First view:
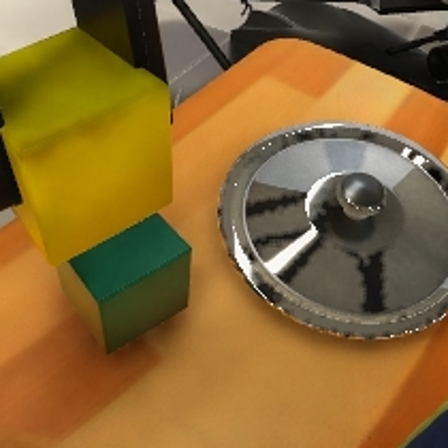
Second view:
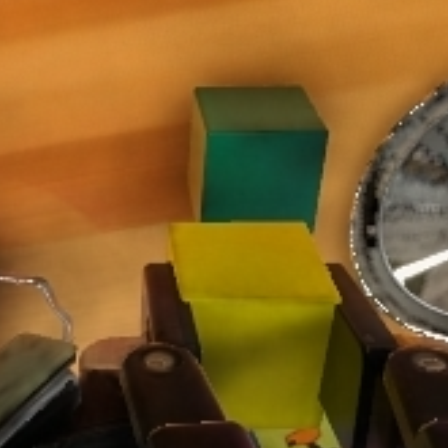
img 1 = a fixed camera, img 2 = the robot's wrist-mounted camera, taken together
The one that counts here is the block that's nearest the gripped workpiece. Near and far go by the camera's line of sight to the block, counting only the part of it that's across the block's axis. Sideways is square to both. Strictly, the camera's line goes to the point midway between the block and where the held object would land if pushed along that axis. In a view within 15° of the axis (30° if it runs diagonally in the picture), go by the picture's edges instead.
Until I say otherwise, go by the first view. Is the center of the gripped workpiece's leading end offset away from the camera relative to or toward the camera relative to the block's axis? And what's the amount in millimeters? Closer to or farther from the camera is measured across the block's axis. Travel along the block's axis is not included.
toward, 11.2 mm

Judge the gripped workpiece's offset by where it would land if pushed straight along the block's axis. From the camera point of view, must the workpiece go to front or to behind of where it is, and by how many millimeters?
To behind, 11.2 mm

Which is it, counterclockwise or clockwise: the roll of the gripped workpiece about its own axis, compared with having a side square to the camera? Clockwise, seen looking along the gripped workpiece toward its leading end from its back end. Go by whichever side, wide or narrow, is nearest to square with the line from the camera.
counterclockwise

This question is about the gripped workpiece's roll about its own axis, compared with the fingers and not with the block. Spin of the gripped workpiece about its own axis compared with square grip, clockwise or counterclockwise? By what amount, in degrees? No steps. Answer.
counterclockwise, 1°

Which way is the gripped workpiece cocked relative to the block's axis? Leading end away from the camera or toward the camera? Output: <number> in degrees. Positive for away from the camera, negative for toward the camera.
-1
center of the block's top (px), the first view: [117, 238]
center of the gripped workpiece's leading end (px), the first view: [77, 191]
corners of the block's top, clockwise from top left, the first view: [43, 228], [132, 183], [194, 248], [98, 304]
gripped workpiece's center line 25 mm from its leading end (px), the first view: [59, 96]
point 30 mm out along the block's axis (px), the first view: [108, 156]
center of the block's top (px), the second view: [262, 186]
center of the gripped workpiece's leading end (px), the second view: [231, 283]
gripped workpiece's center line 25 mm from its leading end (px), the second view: [251, 356]
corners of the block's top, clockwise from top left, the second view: [206, 130], [331, 129], [314, 238], [198, 239]
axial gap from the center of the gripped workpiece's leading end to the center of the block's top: 31.5 mm
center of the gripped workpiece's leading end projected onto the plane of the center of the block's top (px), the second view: [212, 211]
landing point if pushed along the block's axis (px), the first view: [92, 276]

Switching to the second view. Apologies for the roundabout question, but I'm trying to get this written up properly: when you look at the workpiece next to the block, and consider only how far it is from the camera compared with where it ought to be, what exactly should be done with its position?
Move it closer to the camera

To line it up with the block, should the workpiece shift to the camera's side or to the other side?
the camera's side
